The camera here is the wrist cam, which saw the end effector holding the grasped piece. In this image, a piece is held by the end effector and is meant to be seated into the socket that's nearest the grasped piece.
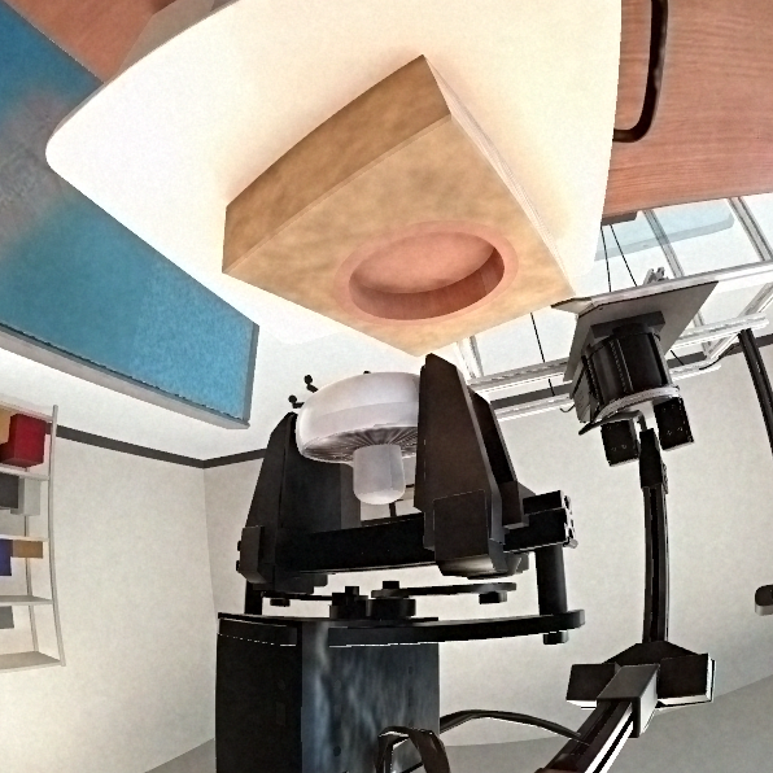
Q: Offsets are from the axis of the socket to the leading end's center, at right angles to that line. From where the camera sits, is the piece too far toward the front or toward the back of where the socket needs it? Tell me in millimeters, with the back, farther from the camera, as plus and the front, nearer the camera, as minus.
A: +9.2 mm

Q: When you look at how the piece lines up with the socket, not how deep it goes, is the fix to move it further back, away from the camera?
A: No

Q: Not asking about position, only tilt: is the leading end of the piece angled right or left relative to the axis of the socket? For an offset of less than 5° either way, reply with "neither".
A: neither

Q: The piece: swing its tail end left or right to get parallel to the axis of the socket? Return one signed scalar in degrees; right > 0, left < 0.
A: 0

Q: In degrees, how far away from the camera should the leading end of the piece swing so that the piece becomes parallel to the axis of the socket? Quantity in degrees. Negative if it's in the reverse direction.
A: -1
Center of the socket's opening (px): (427, 282)
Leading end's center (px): (373, 391)
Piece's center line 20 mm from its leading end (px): (381, 457)
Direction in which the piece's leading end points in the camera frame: [-0.11, -0.94, 0.33]
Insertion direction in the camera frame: [-0.12, -0.94, 0.31]
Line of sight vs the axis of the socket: 58°
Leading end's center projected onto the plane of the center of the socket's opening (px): (362, 308)
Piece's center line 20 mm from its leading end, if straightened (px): (382, 457)
